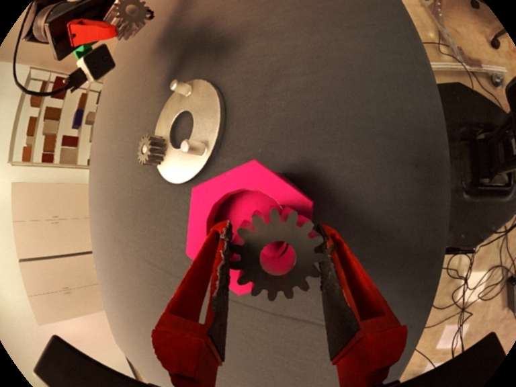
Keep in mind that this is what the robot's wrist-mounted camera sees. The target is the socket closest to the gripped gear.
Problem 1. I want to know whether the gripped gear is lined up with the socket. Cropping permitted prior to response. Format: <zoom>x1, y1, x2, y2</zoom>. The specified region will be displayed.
<zoom>150, 90, 400, 340</zoom>
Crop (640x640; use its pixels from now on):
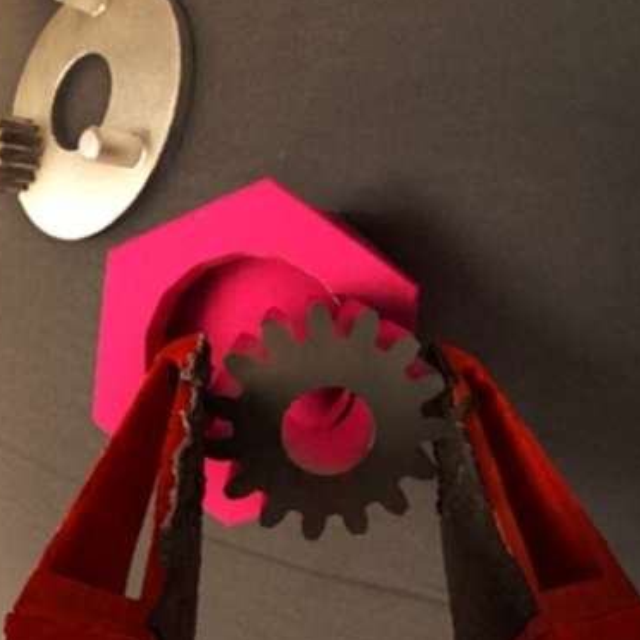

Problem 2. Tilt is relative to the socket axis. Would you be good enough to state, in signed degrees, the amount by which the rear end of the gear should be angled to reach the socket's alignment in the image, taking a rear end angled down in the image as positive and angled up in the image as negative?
-2°

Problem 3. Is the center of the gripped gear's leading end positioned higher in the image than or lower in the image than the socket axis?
lower

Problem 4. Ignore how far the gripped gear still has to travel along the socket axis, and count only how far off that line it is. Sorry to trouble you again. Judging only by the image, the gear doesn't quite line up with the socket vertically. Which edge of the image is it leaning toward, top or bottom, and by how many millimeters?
Bottom, 7.0 mm

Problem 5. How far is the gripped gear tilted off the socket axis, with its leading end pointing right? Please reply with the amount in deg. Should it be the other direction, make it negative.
-3
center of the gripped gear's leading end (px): [319, 394]
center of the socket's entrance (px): [247, 360]
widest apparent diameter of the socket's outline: 214 px
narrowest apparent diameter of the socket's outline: 208 px
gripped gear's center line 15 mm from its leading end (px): [324, 414]
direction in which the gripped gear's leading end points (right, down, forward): [0.02, 0.01, 1.00]
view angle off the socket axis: 11°
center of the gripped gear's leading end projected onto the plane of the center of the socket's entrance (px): [319, 393]
